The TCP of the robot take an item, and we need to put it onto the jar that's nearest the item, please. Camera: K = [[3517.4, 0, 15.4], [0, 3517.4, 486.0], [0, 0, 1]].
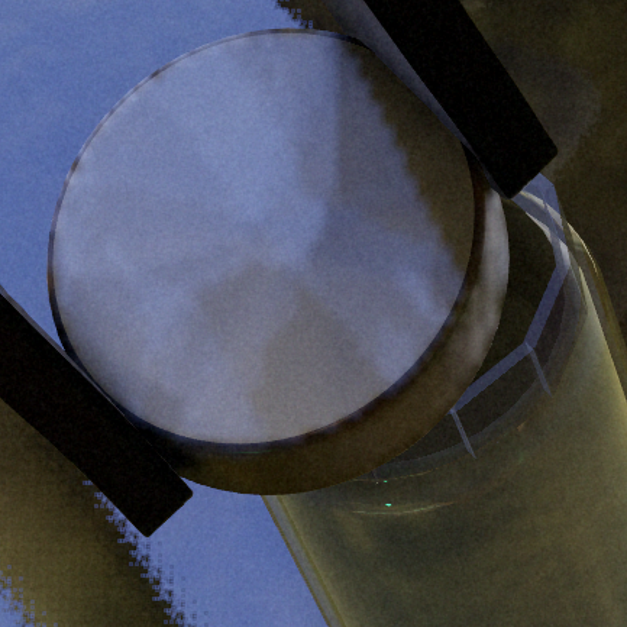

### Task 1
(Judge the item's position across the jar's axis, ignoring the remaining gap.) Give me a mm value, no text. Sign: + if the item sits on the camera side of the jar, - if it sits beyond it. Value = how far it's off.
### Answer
1.6
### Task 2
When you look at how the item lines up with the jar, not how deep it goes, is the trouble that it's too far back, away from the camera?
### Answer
No
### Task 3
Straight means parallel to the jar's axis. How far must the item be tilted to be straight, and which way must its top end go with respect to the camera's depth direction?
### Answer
13.4 degrees, top end away from the camera
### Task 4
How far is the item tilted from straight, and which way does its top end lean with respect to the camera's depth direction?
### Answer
13.4 degrees, top end toward the camera
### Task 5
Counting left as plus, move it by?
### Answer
-8.7 mm
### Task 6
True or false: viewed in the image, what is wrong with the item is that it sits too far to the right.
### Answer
False
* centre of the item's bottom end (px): [288, 281]
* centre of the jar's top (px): [379, 272]
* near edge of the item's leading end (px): [378, 473]
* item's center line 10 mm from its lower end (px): [265, 245]
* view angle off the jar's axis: 37.0 degrees
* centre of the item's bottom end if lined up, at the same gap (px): [362, 233]
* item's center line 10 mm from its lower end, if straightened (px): [262, 224]
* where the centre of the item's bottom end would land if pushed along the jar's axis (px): [307, 319]
